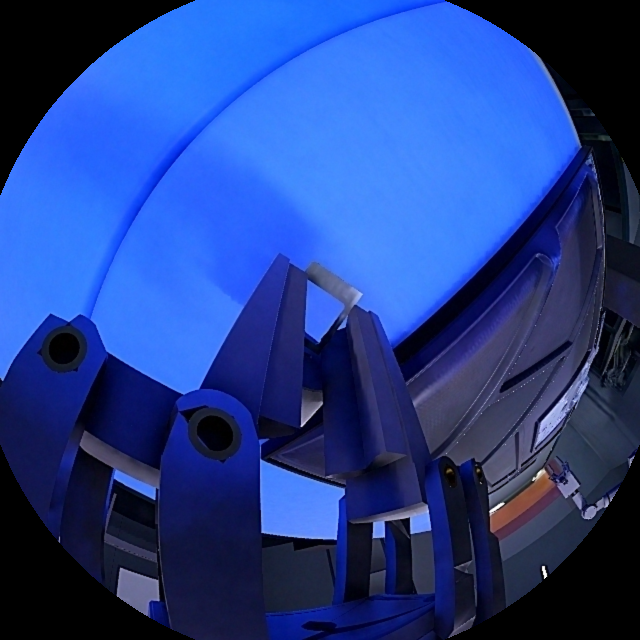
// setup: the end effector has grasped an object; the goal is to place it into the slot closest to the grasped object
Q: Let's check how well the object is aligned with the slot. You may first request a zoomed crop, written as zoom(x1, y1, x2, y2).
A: zoom(240, 260, 360, 380)
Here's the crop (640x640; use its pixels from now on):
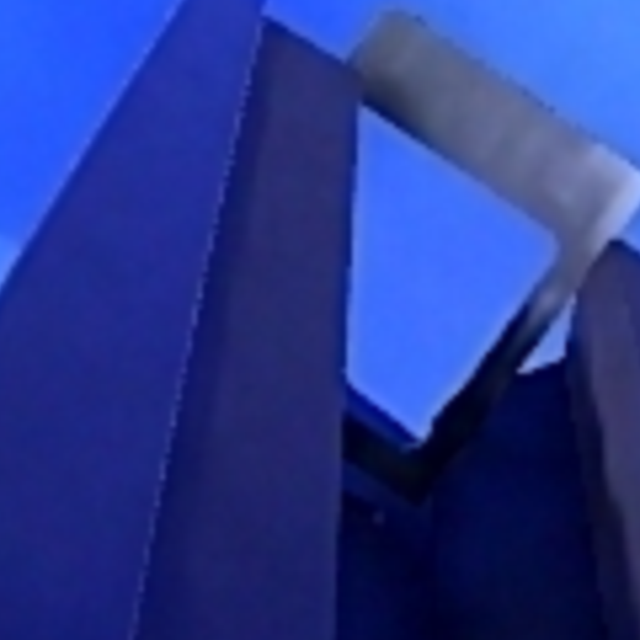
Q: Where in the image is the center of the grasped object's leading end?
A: (345, 456)
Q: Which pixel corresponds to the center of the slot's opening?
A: (298, 477)
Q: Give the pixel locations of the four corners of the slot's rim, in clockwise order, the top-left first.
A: (210, 427), (380, 507), (384, 525), (210, 444)
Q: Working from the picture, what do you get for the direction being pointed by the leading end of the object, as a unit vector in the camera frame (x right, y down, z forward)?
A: [-0.56, 0.80, 0.24]
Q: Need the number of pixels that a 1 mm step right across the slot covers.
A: 14.0
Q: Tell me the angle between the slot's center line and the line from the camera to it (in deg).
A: 64°
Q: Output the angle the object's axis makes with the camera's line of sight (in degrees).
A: 69°
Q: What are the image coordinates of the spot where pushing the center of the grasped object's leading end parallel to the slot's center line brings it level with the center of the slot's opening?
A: (329, 479)
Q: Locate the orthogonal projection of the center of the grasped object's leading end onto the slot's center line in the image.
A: (314, 453)
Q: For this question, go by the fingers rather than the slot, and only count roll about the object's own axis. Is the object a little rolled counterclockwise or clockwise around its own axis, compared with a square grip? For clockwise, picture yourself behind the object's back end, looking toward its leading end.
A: clockwise
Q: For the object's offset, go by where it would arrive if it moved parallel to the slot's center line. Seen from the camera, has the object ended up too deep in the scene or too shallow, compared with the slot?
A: Too deep
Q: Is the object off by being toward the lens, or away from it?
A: Away from the lens, 2.6 mm.
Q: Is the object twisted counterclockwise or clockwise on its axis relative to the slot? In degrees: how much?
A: clockwise, 18°
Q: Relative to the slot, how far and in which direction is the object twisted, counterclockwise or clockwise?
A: It's twisted 18° clockwise.
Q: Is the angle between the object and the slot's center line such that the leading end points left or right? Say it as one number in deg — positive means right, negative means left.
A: 0
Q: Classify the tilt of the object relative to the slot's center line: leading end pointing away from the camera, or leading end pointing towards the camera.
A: towards
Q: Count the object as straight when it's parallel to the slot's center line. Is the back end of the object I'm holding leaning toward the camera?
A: No.
